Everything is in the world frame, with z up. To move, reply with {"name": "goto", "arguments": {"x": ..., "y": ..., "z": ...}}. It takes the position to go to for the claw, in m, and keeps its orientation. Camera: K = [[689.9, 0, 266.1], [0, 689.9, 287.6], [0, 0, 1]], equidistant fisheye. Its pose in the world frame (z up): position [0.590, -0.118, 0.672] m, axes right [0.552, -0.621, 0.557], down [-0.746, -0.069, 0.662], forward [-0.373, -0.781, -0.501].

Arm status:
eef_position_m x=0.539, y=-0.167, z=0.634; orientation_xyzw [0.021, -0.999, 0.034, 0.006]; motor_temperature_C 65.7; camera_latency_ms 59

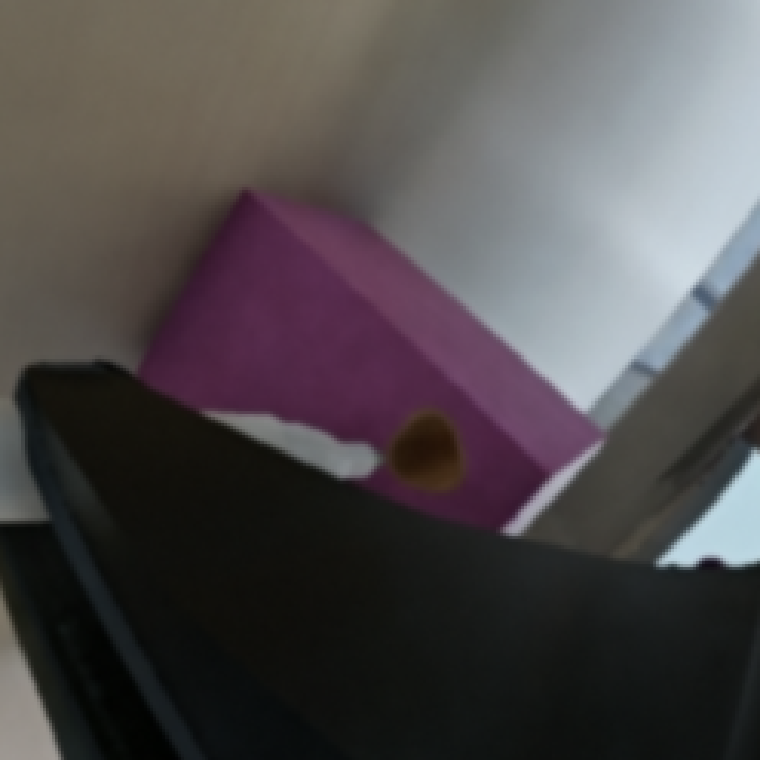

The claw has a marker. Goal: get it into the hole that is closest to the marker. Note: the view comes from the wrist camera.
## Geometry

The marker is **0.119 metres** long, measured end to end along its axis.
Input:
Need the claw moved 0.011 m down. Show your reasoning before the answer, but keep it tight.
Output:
Now at x=0.539, y=-0.167, z=0.634
Move by x=0.000, y=0.000, z=-0.011
x: 0.539 + 0.000 = 0.539
y: -0.167 + 0.000 = -0.167
z: 0.634 - 0.011 = 0.623
Final answer: {"name": "goto", "arguments": {"x": 0.539, "y": -0.167, "z": 0.623}}

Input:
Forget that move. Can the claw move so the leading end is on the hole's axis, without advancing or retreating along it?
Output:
{"name": "goto", "arguments": {"x": 0.539, "y": -0.167, "z": 0.635}}

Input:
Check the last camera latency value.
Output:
59 ms
